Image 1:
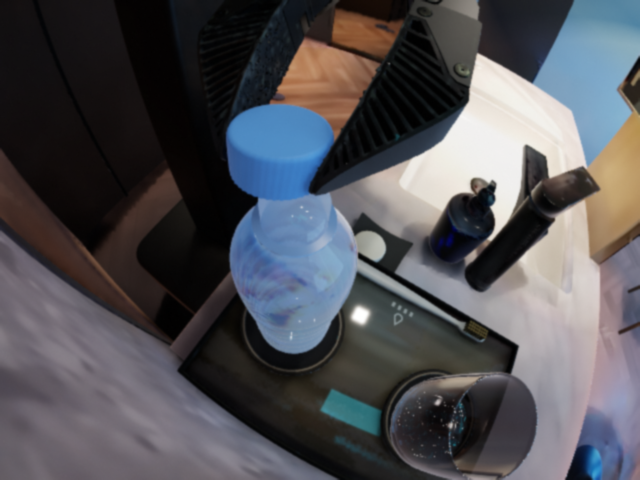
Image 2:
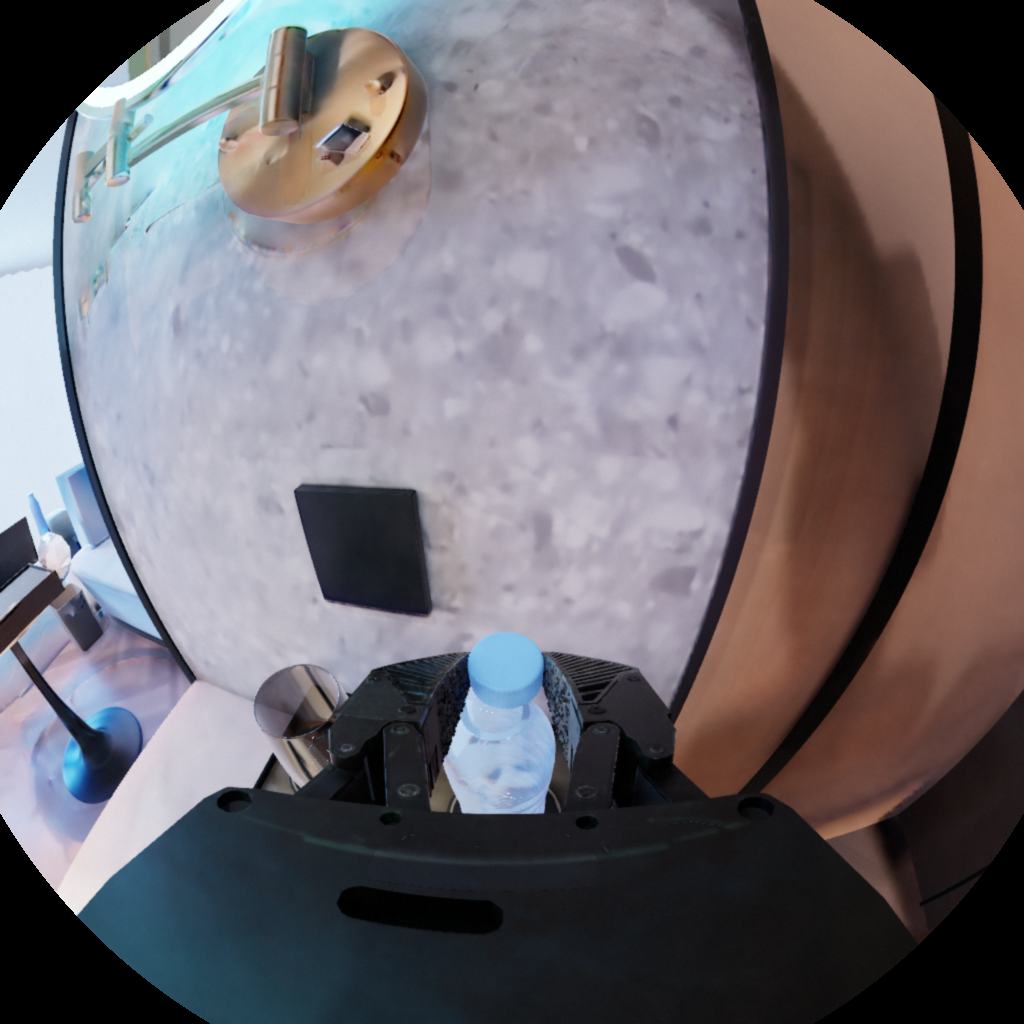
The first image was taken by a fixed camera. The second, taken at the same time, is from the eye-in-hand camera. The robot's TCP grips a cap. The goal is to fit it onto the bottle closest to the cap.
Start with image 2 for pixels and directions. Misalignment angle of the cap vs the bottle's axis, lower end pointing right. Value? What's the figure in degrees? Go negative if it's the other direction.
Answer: +1
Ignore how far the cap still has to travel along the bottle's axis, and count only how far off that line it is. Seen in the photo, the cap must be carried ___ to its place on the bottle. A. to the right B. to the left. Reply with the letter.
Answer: B
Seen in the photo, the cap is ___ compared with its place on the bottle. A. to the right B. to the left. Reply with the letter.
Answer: A
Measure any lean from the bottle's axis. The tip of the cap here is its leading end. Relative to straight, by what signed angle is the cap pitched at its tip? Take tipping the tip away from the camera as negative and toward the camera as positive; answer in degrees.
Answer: -6°
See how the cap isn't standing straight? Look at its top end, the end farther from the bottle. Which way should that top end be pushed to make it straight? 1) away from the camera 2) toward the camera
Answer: 1
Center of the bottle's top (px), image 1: (294, 200)
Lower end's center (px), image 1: (278, 165)
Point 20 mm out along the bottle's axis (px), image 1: (295, 157)
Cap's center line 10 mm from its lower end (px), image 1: (280, 138)
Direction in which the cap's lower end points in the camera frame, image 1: [-0.13, 0.59, 0.80]
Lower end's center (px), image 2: (506, 678)
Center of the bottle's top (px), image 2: (494, 698)
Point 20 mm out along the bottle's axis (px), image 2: (492, 670)
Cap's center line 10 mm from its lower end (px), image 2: (505, 665)
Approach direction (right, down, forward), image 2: [0.01, 0.89, 0.46]
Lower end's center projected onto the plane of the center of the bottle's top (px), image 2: (507, 698)
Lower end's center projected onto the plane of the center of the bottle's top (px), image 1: (279, 194)
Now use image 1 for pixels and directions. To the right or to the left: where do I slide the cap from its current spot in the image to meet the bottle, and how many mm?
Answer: To the right, 5 mm
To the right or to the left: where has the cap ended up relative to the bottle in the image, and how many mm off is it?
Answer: To the left, 5 mm
